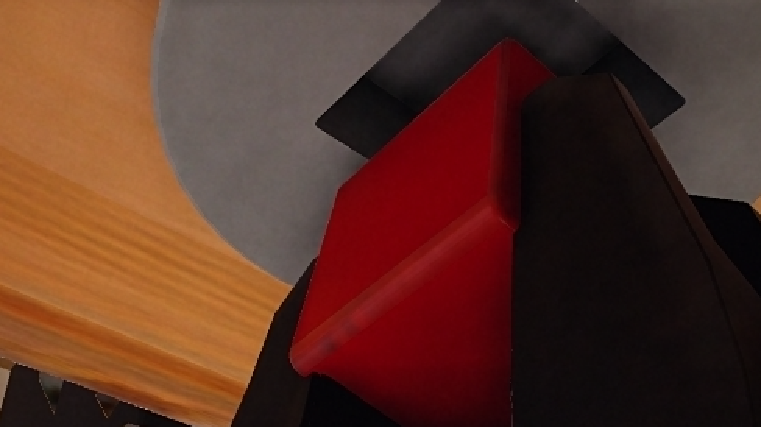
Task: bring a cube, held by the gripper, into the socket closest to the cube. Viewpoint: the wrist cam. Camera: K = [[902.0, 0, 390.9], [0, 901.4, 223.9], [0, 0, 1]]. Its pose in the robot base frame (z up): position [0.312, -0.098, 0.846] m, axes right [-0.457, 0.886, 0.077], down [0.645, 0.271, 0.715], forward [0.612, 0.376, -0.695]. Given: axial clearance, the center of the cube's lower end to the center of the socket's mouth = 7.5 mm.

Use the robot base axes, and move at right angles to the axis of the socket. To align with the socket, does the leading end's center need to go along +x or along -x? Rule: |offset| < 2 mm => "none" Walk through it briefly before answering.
Move right ≈ 1.1 mm, along [-0.68, 0.73, 0.00]
Move to the far side ≈ -5.3 mm, along [0.73, 0.68, 0.00]
x: 1.1 × -0.68 + -5.3 × 0.73 = -4.6 mm
Final answer: -x
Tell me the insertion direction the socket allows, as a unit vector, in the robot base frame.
[0.00, 0.00, -1.00]
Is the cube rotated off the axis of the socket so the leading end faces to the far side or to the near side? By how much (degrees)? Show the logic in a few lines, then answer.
Leading end at x=511, y=189
20 mm back along its center line: x=505, y=311
If it were straight, that would be at x=545, y=326
The difference has a component of 18.6 px to the near side
At about 6.04 px/mm, that's 18.6 / 6.04 = 3.1 mm
Its rear end leans asin(3.1 / 20) = 9° that way, so its leading end points to the far side
Final answer: 9° to the far side
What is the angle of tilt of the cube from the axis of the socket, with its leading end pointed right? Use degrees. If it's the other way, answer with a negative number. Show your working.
Leading end at x=511, y=189
20 mm back along its center line: x=505, y=311
If it were straight, that would be at x=545, y=326
The difference has a component of 34.8 px left
At about 10.05 px/mm, that's 34.8 / 10.05 = 3.5 mm
Its rear end leans asin(3.5 / 20) = 10° that way, so its leading end points right
Final answer: 10
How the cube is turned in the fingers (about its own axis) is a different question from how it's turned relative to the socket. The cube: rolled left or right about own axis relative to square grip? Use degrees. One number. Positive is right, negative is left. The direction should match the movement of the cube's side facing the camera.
-2
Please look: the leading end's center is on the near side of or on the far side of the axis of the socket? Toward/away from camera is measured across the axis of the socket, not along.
far side
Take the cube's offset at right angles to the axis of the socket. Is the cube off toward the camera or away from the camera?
away from the camera
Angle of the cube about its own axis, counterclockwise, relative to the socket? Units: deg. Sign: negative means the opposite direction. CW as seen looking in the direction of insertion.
2
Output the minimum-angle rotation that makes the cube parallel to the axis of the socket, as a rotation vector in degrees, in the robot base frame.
[-13, 0, 0]
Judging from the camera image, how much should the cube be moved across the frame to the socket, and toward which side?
1.1 mm toward the right
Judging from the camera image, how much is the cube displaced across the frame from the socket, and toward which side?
1.1 mm toward the left
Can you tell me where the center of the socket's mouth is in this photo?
x=502, y=112
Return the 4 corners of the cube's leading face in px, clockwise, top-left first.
x=338, y=182, x=506, y=29, x=695, y=197, x=515, y=315
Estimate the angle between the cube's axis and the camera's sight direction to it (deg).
37
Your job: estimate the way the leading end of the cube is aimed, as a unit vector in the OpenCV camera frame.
[0.13, -0.64, 0.76]
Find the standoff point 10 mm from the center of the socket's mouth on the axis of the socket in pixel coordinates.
x=516, y=169
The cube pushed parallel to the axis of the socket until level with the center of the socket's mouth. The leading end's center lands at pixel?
x=501, y=147
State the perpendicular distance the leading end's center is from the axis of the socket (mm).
5.4
